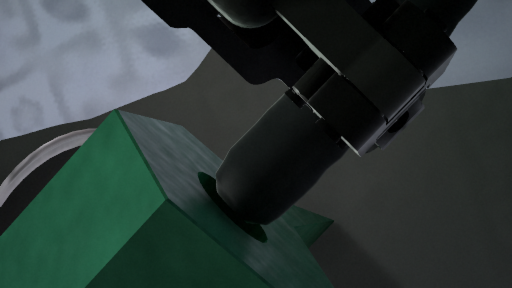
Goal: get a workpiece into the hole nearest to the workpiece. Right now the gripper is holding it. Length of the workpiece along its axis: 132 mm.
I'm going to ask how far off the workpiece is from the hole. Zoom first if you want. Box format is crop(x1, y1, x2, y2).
crop(170, 88, 370, 288)
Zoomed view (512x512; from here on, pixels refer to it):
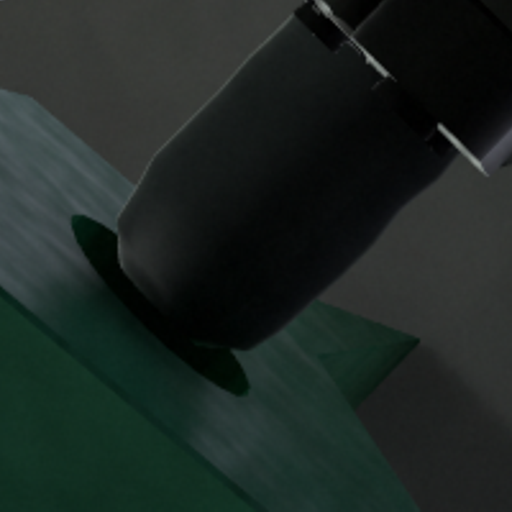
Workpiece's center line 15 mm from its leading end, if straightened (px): [261, 193]
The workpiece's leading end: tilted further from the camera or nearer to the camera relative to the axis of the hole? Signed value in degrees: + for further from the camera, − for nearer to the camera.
-7
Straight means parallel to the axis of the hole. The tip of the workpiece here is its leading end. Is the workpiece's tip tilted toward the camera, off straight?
Yes.
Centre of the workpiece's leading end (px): [157, 304]
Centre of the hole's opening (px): [159, 304]
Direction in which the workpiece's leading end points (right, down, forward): [-0.70, 0.71, 0.08]
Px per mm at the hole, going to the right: 10.1
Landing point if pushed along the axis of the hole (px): [148, 314]
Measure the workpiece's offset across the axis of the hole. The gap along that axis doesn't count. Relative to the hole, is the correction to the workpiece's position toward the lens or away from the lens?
Away from the lens
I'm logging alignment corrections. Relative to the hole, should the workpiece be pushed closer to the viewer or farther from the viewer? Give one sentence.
It should be pushed farther from the viewer.
